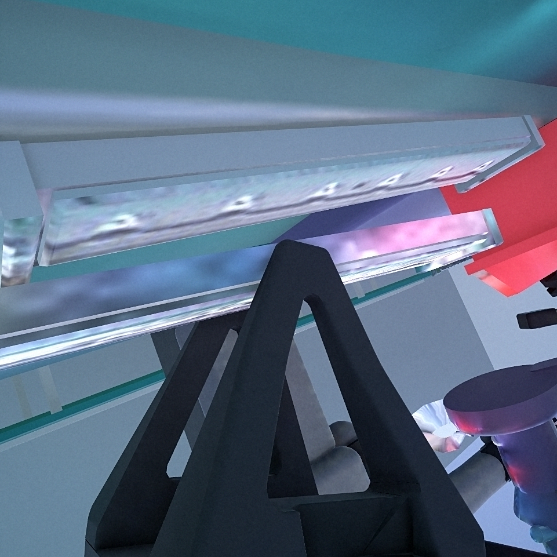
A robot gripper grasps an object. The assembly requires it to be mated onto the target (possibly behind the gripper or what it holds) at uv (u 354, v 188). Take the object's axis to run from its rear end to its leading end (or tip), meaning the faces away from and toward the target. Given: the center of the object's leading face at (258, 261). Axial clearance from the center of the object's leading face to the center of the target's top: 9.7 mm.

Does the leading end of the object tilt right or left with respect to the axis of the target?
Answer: right

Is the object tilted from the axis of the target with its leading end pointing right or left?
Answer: right

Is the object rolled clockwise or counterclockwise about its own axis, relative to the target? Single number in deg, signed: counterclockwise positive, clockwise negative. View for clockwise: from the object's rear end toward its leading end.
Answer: 1
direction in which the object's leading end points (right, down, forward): [-0.29, -0.95, 0.14]
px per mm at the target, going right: 3.3
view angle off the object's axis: 80 degrees
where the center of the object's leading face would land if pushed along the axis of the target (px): (246, 232)
